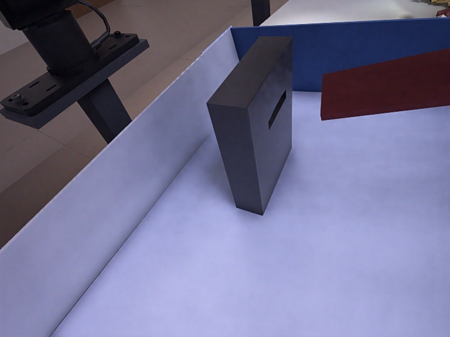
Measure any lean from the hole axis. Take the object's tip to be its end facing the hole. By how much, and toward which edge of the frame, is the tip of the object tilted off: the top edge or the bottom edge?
15° toward the bottom edge
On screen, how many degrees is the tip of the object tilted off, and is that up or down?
15°, down
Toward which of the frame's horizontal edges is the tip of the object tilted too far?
Toward the bottom edge
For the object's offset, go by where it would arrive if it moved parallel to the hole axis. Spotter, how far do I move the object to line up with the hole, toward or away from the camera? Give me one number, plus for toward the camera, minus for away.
-4.6 mm
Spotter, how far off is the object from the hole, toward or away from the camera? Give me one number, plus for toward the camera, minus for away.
+4.6 mm
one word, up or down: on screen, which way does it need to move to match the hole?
down
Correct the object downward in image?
Yes
